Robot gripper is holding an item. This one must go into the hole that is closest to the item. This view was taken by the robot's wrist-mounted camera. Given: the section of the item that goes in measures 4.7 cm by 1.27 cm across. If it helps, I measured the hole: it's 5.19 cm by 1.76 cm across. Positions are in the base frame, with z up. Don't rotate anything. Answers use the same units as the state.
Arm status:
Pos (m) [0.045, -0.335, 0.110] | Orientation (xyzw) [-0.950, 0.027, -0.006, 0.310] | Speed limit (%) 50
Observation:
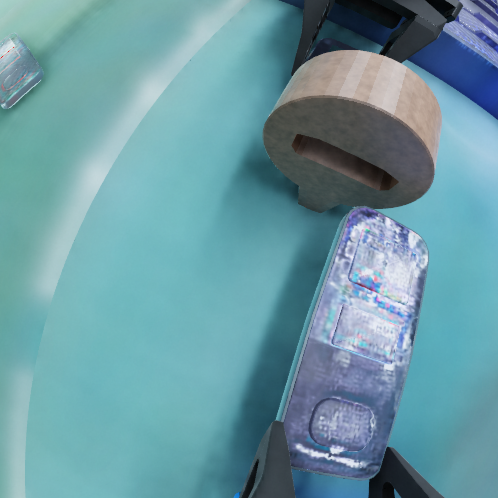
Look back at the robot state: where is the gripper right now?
[0.045, -0.335, 0.110]

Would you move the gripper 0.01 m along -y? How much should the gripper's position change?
[0.000, -0.010, 0.000]
